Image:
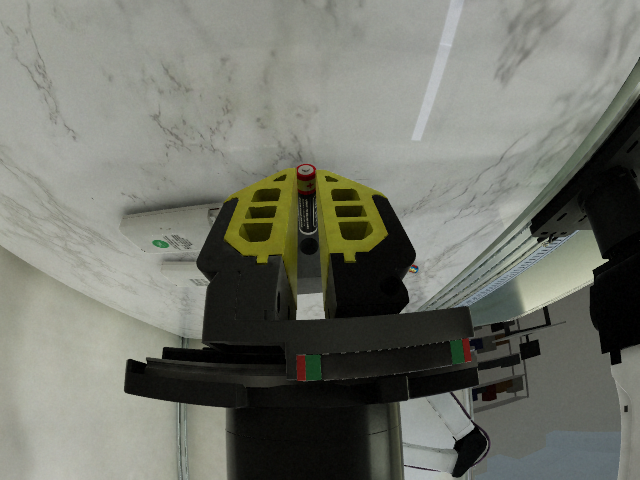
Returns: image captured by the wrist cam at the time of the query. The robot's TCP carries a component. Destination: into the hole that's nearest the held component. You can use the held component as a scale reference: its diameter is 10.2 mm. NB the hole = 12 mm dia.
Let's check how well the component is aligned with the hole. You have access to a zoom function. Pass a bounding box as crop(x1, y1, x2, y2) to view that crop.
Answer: crop(250, 150, 370, 270)
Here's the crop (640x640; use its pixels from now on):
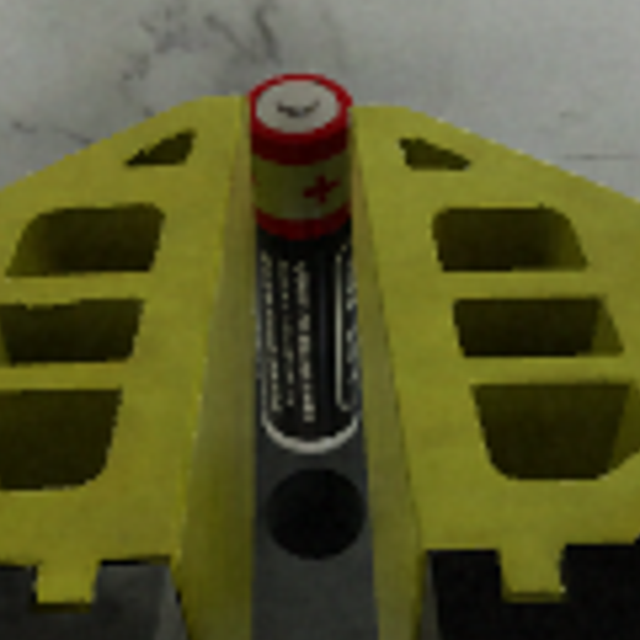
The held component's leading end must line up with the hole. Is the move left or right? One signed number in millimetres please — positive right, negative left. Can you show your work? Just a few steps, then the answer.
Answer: Leading end at (311, 420), hole at (315, 513)
Gap along the axis ≈ 18.8 mm
Pushed straight in, it lands at (317, 498)
Its miss has a component of 3.4 px right
Scale that way ≈ 8.44 px/mm
Offset = 3.4 / 8.44 = 0.4 mm
Answer: -0.4
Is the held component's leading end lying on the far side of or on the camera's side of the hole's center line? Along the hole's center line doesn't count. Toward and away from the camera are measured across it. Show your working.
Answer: Leading end at (311, 420), hole at (315, 513)
Gap along the axis ≈ 18.8 mm
Pushed straight in, it lands at (317, 498)
Its miss has a component of 14.5 px away from the camera
Scale that way ≈ 7.58 px/mm
Offset = 14.5 / 7.58 = 1.9 mm
Answer: far side
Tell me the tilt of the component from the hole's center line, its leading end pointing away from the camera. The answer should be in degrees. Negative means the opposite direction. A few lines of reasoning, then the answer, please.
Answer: Leading end at (311, 420)
30 mm back along its center line: (302, 217)
If it were straight, that would be at (299, 261)
The difference has a component of 46.1 px away from the camera
At about 8.73 px/mm, that's 46.1 / 8.73 = 5.3 mm
Its tail end leans asin(5.3 / 30) = 10° that way, so its leading end points towards the camera
Answer: -10
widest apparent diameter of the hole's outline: 102 px
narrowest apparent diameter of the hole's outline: 91 px
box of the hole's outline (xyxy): [264, 467, 366, 559]
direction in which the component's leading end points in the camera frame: [0.00, 0.60, 0.80]
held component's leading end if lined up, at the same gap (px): (309, 436)
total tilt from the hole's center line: 10 degrees
